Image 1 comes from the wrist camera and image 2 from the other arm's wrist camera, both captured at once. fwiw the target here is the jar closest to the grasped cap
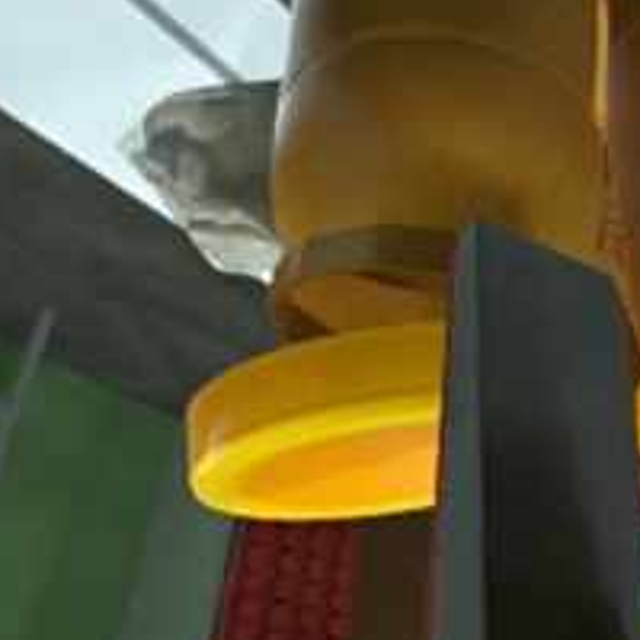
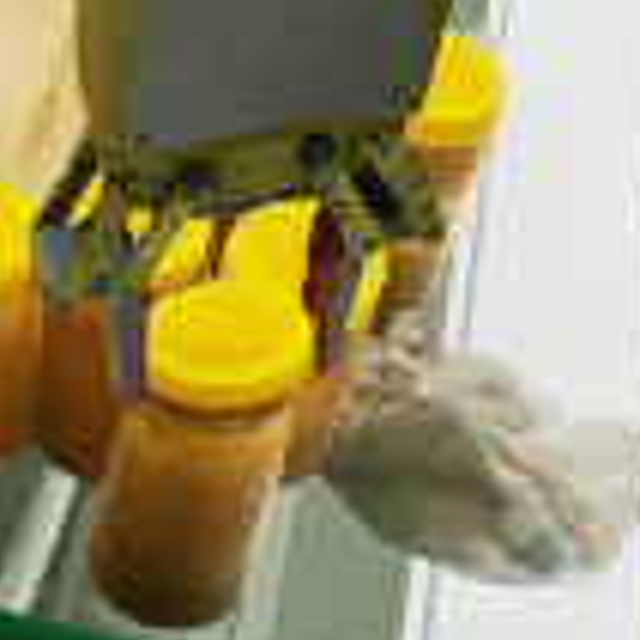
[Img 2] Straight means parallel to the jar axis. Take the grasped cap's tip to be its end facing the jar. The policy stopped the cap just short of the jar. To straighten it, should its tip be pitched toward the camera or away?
Its tip should be pitched away from the camera.
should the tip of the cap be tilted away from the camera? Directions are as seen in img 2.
yes
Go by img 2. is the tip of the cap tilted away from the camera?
no
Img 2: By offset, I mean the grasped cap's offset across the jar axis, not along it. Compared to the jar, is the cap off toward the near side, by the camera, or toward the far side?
Toward the near side, 6.8 mm.
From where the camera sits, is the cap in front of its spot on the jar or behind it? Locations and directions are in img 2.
in front
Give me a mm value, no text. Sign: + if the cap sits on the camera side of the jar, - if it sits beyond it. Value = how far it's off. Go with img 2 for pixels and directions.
6.8
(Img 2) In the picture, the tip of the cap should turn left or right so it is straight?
left
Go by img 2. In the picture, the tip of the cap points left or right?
right
